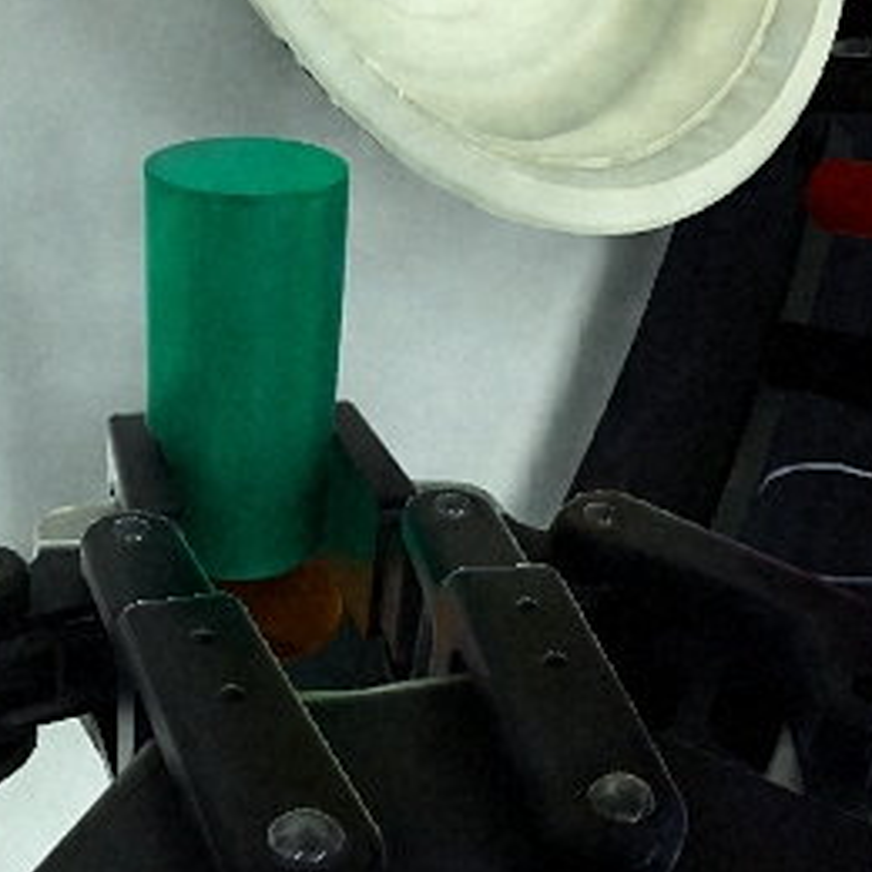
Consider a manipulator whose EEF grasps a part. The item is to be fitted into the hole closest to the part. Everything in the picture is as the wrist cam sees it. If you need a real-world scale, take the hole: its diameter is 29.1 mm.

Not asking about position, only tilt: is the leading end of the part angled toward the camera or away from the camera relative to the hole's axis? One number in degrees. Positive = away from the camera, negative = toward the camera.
-1
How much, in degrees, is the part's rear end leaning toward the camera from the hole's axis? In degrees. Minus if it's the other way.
-1
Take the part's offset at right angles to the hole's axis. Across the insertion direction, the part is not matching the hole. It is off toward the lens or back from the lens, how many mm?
Back from the lens, 8 mm.
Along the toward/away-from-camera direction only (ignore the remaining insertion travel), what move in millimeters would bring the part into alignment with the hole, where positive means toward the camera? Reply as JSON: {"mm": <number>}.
{"mm": 8}
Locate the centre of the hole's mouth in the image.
x=249, y=598
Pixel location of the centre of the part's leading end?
x=235, y=527
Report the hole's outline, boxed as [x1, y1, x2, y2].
[155, 542, 341, 661]
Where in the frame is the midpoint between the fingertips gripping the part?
x=227, y=457
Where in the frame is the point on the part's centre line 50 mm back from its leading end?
x=245, y=228
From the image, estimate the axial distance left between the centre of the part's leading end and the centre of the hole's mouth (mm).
8 mm
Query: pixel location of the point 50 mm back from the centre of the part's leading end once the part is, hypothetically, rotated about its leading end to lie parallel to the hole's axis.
x=249, y=230
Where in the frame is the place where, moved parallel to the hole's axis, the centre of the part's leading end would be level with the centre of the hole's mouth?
x=233, y=565
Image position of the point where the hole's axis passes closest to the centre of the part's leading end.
x=252, y=559
